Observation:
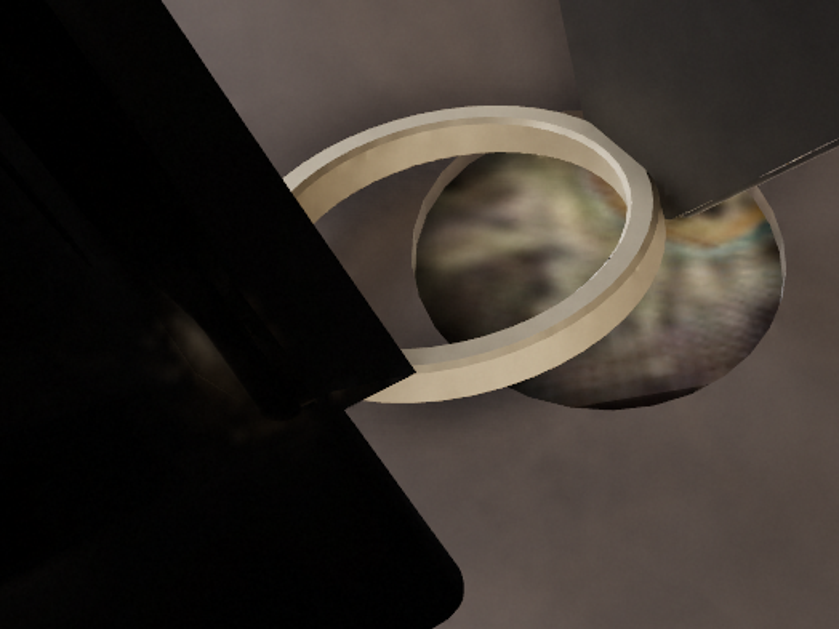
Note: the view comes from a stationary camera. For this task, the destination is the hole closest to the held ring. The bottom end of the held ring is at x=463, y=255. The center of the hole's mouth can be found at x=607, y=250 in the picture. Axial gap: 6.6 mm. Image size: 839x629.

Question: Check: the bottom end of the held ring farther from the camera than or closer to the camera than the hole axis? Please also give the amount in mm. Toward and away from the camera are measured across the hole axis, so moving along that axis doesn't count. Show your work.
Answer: Bottom at x=463, y=255, hole at x=607, y=250
Gap along the axis ≈ 6.6 mm
Pushed straight in, it lands at x=470, y=299
Its miss has a component of 45.0 px closer to the camera
Scale that way ≈ 10.18 px/mm
Offset = 45.0 / 10.18 = 4.4 mm
=> 4.4 mm closer
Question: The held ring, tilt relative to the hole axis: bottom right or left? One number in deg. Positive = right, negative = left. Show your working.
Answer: Bottom at x=463, y=255
10 mm back along its center line: x=420, y=149
If it were straight, that would be at x=450, y=177
The difference has a component of 29.7 px left
At about 15.74 px/mm, that's 29.7 / 15.74 = 1.9 mm
Its upper end leans asin(1.9 / 10) = 11° that way, so its bottom points right
=> 11
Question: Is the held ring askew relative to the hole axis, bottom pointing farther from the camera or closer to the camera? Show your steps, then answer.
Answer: Bottom at x=463, y=255
10 mm back along its center line: x=420, y=149
If it were straight, that would be at x=450, y=177
The difference has a component of 33.5 px farther from the camera
At about 11.62 px/mm, that's 33.5 / 11.62 = 2.9 mm
Its upper end leans asin(2.9 / 10) = 17° that way, so its bottom points closer to the camera
=> closer
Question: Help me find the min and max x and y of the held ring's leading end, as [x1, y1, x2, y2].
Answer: [245, 136, 665, 404]
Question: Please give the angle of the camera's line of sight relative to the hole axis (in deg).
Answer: 33
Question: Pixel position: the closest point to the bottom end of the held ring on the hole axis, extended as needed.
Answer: x=608, y=206
